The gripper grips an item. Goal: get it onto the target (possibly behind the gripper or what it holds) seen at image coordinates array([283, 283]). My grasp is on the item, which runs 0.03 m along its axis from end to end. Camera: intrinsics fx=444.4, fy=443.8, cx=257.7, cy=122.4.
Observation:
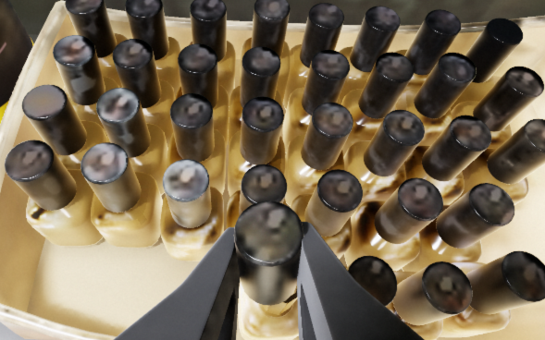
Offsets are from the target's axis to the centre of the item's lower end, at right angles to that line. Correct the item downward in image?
No
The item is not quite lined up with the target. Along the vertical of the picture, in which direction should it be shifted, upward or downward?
Upward
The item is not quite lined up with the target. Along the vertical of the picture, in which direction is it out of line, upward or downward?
Downward
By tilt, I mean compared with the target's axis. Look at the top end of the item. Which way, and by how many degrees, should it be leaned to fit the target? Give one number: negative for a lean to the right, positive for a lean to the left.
-4.9°
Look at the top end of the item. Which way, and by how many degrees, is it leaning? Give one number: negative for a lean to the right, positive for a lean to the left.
+4.9°
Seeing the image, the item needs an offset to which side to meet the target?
The right
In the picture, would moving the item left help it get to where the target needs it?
No
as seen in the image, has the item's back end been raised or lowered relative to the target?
it's been raised.
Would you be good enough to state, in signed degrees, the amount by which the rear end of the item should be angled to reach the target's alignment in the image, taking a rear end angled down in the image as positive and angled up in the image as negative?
+7.8°
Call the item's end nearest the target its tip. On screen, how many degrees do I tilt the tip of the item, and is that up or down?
7.8°, up
